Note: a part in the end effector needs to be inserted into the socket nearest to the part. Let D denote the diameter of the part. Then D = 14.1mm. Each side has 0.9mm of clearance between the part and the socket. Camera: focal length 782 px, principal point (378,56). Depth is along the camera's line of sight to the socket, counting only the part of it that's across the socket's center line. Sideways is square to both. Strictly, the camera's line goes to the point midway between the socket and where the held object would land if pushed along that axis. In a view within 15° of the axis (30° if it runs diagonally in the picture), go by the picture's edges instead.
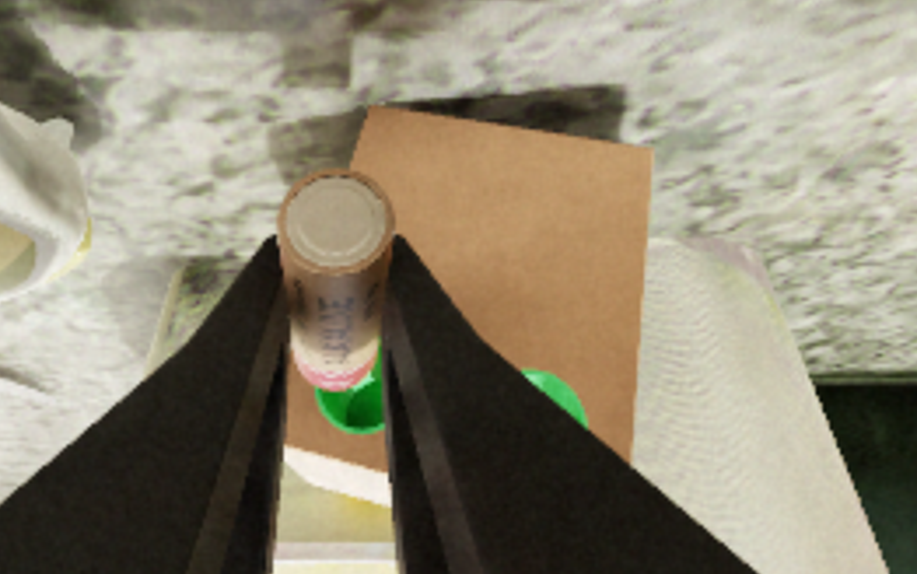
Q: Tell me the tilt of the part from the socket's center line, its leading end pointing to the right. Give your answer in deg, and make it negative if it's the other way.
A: -8.5

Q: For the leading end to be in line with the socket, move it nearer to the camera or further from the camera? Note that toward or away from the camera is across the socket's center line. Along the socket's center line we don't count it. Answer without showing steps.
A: nearer

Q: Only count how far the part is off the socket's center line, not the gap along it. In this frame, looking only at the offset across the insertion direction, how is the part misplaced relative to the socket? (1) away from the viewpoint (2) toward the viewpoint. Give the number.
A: 1

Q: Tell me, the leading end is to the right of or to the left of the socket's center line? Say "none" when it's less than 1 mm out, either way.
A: left

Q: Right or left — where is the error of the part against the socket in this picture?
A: Left

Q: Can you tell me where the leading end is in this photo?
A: (336,349)

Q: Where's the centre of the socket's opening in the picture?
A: (362,380)

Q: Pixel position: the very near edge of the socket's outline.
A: (385,422)

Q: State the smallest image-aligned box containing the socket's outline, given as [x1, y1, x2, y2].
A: [319, 335, 407, 429]

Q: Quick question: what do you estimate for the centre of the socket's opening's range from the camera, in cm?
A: 15.1 cm

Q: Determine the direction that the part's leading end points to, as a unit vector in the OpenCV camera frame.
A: [-0.04, 0.61, 0.79]

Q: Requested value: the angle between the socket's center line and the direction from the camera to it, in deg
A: 16.8 degrees

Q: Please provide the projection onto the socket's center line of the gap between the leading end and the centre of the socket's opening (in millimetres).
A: 10.5 mm

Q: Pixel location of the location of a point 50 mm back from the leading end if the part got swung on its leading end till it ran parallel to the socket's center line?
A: (266,223)

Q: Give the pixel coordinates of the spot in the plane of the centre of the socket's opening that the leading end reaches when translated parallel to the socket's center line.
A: (345,367)
